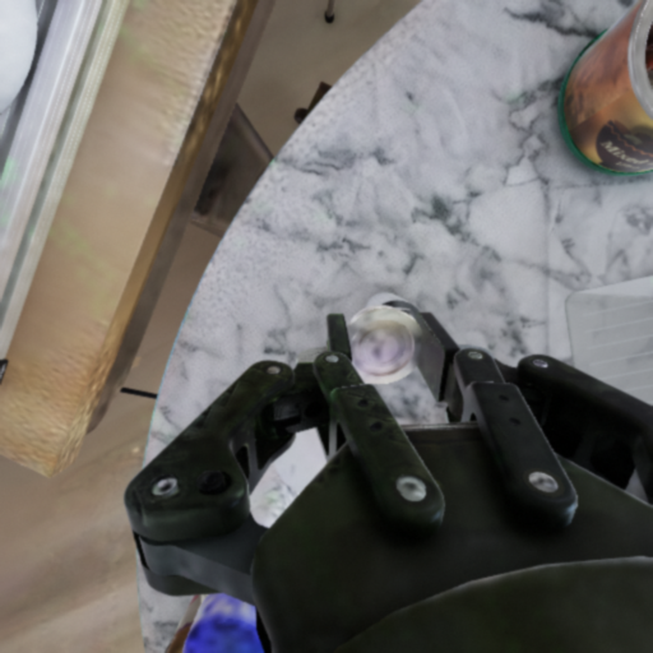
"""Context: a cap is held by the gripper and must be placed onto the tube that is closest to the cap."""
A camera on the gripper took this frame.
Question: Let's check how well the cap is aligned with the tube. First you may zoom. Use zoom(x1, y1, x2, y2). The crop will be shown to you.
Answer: zoom(290, 250, 450, 410)
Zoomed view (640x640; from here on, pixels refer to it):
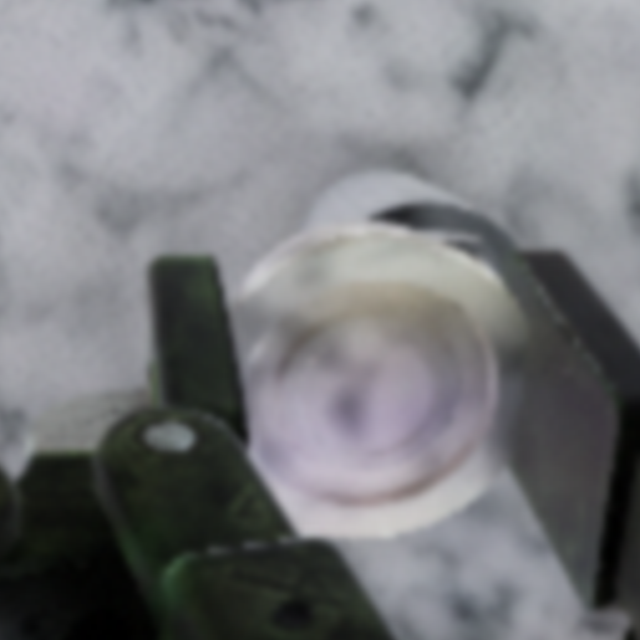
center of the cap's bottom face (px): (351, 339)
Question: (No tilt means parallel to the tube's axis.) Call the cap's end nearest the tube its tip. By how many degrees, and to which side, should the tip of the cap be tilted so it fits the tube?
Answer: 5.1° to the right
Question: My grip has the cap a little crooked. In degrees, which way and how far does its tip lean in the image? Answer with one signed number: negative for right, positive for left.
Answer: 5.1°
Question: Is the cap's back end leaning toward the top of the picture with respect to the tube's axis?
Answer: no
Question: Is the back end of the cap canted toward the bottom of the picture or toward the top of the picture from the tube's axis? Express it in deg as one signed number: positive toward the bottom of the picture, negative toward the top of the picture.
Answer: 18.9
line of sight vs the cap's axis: 29.3°
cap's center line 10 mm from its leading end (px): (365, 384)
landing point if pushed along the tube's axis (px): (347, 327)
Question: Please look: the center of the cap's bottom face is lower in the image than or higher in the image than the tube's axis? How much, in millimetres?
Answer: 0.8 mm higher
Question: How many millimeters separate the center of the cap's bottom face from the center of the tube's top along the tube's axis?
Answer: Can't tell exactly from nearly end-on: roughly 3 to 22 mm. A look from the side would help.
